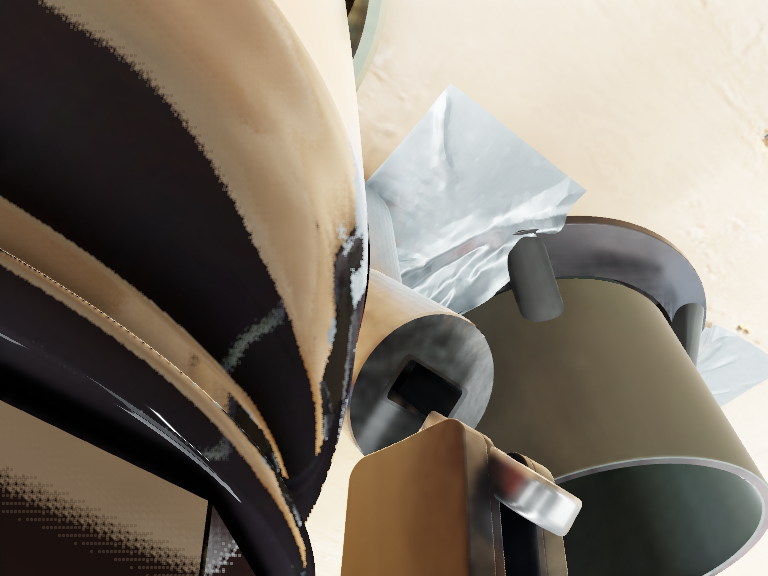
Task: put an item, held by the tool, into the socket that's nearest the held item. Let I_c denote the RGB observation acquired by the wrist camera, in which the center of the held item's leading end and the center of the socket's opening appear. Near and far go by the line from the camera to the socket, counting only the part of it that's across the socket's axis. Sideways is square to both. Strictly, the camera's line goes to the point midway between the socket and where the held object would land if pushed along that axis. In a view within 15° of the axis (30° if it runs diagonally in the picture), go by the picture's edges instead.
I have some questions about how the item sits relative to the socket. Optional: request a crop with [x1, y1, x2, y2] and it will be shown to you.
[260, 206, 630, 576]
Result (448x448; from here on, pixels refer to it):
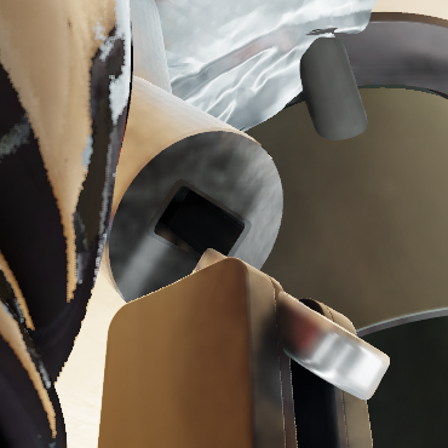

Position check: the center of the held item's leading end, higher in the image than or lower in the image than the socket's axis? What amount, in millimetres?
Lower, 3.5 mm

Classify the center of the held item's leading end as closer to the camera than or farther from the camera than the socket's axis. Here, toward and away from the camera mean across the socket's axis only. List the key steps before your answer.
Leading end at (217, 274), socket at (200, 227)
Gap along the axis ≈ 10.5 mm
Pushed straight in, it lands at (175, 239)
Its miss has a component of 12.6 px closer to the camera
Scale that way ≈ 5.48 px/mm
Offset = 12.6 / 5.48 = 2.3 mm
Final answer: Closer

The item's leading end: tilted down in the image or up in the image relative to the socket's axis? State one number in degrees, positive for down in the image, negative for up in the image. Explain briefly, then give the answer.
Leading end at (217, 274)
20 mm back along its center line: (325, 346)
If it were straight, that would be at (320, 362)
The difference has a component of 15.3 px up in the image
At about 9.56 px/mm, that's 15.3 / 9.56 = 1.6 mm
Its back end leans asin(1.6 / 20) = 5° that way, so its leading end points down in the image
Final answer: 5
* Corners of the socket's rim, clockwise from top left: (181, 184), (247, 224), (218, 268), (151, 231)
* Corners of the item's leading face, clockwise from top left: (201, 241), (251, 271), (232, 306), (180, 278)
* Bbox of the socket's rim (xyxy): [151, 184, 247, 268]
